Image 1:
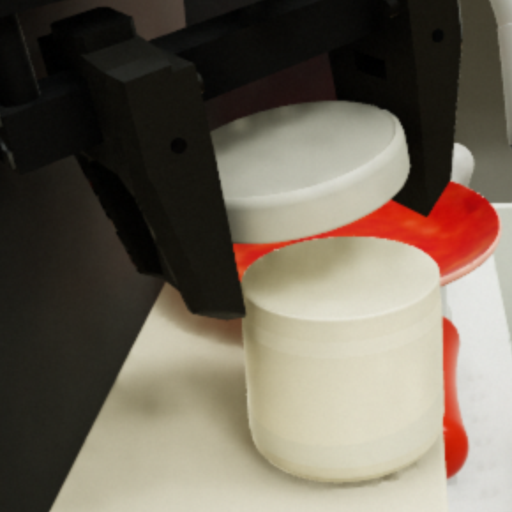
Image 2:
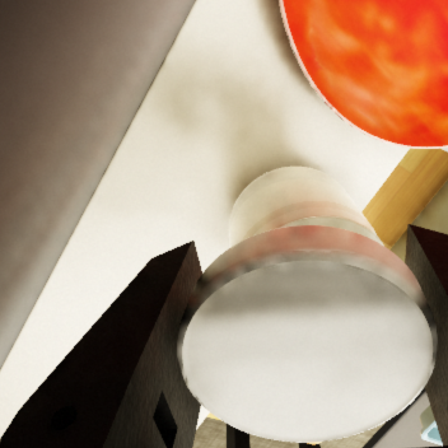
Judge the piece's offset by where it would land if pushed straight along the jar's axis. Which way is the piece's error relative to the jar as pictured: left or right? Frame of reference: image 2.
Left
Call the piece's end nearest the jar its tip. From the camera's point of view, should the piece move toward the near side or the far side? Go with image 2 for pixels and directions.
Toward the far side.
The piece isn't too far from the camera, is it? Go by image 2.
No, it isn't.
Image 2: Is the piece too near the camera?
Yes
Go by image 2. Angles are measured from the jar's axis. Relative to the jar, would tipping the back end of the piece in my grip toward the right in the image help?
Yes
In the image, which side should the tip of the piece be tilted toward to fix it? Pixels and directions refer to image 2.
Left
